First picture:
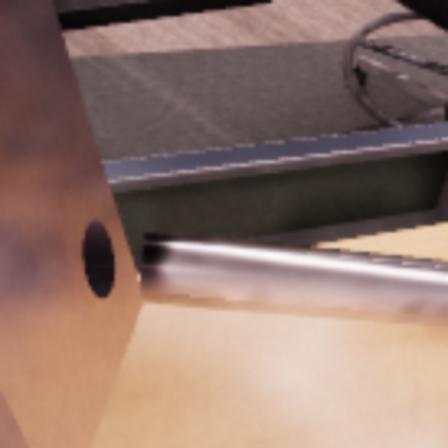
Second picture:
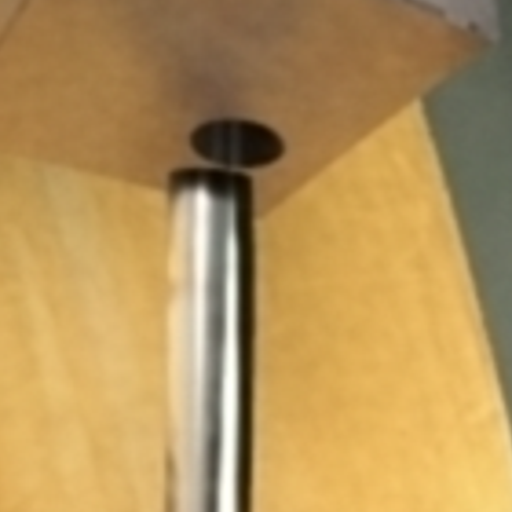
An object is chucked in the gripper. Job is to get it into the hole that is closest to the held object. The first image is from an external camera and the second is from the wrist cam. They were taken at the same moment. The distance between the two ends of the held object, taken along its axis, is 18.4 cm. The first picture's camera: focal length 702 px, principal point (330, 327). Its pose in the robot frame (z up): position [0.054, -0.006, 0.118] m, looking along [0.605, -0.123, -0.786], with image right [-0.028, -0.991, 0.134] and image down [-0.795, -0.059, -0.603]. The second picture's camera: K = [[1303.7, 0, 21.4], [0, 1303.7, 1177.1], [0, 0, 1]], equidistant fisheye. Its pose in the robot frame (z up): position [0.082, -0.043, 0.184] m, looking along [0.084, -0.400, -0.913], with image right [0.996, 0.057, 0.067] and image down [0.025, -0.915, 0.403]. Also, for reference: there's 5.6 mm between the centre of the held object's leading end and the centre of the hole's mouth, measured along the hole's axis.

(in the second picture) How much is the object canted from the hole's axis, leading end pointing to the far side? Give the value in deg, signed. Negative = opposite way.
-19

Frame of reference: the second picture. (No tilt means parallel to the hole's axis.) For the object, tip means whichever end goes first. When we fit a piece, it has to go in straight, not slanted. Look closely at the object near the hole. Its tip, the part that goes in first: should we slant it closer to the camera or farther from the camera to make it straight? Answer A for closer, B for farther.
B

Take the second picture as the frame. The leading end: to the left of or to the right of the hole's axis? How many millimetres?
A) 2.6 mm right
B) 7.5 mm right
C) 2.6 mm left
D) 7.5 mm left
C

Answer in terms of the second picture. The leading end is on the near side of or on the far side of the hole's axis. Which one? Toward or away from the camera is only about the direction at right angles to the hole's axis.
near side

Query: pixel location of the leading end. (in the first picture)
(141, 266)

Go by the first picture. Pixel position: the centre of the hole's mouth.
(99, 259)

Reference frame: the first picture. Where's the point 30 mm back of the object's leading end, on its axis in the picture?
(406, 289)

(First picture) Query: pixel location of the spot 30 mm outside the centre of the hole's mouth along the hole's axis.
(369, 237)

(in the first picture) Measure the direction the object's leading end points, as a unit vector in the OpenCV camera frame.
[-0.97, -0.07, -0.24]

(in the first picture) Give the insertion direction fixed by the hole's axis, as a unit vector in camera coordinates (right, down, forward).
[-1.00, 0.08, 0.05]

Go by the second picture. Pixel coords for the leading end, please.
(210, 176)

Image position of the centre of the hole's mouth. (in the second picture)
(237, 144)

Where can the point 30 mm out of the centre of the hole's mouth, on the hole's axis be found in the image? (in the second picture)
(237, 405)

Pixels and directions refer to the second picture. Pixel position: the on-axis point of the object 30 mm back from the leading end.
(207, 471)

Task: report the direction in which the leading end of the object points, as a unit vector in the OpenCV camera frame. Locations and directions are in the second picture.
[0.00, -0.87, -0.49]

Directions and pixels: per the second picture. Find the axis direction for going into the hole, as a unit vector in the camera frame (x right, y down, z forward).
[0.04, -0.98, -0.19]

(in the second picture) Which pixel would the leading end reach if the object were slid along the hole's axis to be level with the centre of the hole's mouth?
(210, 132)

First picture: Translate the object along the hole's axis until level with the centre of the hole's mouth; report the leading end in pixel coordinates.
(90, 271)
